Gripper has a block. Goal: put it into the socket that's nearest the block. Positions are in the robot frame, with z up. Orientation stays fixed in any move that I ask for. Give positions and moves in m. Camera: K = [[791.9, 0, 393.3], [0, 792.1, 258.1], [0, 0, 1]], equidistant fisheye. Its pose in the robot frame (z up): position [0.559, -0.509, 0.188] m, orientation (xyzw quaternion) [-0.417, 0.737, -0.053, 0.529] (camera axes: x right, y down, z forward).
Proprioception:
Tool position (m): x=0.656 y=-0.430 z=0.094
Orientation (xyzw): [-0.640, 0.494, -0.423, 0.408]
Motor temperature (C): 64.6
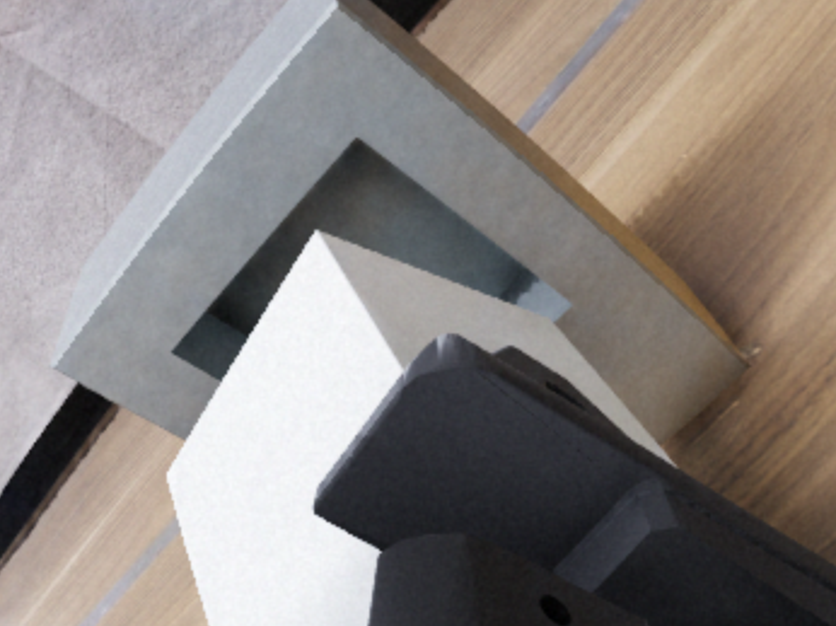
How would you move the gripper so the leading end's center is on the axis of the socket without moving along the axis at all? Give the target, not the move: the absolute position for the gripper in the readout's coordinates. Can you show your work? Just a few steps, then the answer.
Now at x=0.656 y=-0.430 z=0.094
Move by x=0.000 y=-0.004 z=-0.004
x: 0.656 + 0.000 = 0.656
y: -0.430 - 0.004 = -0.434
z: 0.094 - 0.004 = 0.090
Answer: x=0.656 y=-0.434 z=0.090

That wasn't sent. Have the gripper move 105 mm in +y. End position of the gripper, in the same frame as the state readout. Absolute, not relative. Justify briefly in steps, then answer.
Now at x=0.656 y=-0.430 z=0.094
Move by x=0.000 y=0.105 z=0.000
x: 0.656 + 0.000 = 0.656
y: -0.430 + 0.105 = -0.325
z: 0.094 + 0.000 = 0.094
Answer: x=0.656 y=-0.325 z=0.094
